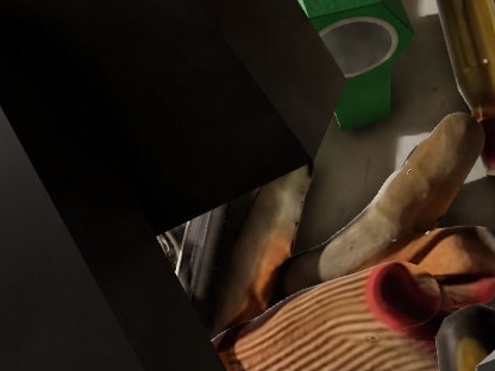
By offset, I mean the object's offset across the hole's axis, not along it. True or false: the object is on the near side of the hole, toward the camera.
False
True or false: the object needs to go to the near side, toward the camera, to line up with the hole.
True
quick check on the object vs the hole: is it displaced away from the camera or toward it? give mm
away from the camera, 6 mm
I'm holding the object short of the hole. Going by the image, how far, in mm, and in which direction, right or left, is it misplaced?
4 mm, right
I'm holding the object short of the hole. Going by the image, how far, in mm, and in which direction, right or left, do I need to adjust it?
4 mm, left
